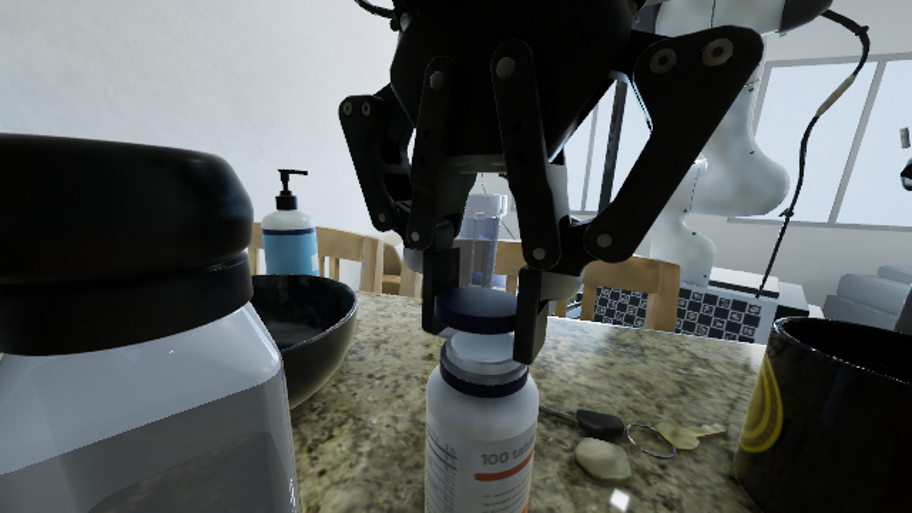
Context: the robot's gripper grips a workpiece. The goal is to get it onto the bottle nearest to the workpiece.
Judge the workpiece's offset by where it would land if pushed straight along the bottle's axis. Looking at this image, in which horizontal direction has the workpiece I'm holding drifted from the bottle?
To the left.
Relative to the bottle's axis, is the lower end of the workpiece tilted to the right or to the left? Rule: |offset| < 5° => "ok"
ok
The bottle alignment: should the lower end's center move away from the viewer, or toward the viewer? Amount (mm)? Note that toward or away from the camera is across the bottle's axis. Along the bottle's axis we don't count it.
0.1 mm toward
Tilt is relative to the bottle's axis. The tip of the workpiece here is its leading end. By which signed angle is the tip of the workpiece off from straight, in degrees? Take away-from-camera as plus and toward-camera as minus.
-2.1°
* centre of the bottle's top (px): (484, 342)
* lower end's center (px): (479, 314)
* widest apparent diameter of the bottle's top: 78 px
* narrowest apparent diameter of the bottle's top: 39 px
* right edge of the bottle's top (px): (523, 346)
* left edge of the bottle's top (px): (446, 339)
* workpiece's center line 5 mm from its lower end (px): (480, 303)
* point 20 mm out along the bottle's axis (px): (487, 299)
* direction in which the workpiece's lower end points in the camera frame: [-0.06, 0.98, 0.19]
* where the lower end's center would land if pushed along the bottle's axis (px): (478, 342)
